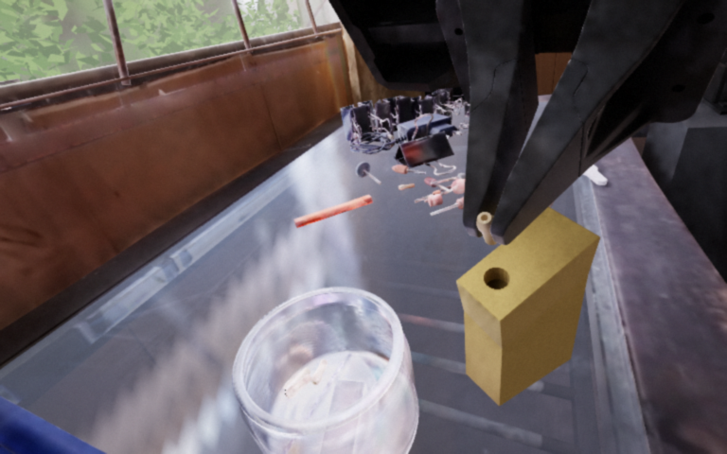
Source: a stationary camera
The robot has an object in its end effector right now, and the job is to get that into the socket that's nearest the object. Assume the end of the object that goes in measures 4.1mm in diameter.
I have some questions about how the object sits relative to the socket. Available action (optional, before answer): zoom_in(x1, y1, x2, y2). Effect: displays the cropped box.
zoom_in(410, 170, 560, 320)
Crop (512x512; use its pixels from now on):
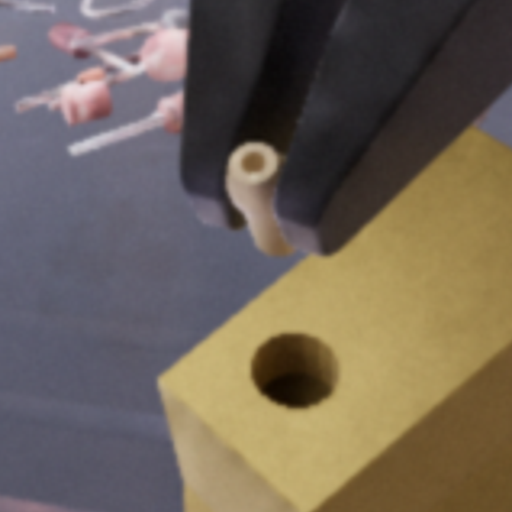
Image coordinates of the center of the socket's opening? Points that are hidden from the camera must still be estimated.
[294, 369]
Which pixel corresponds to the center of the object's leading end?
[279, 238]
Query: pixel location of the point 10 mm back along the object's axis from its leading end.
[263, 191]
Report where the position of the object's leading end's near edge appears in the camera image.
[281, 259]
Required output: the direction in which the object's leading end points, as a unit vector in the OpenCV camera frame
[0.43, 0.43, 0.79]
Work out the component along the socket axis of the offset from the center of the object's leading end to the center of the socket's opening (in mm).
26
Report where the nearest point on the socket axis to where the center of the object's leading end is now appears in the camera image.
[284, 234]
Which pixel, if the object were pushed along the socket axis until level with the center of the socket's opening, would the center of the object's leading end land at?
[290, 373]
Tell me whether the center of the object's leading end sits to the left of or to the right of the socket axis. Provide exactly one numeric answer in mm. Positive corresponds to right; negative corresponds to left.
0
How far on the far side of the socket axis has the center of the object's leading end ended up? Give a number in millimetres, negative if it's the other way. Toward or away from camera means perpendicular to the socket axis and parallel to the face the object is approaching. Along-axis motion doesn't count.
0
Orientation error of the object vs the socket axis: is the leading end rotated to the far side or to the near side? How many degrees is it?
10.2° to the far side
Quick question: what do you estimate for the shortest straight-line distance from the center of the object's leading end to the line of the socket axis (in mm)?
1
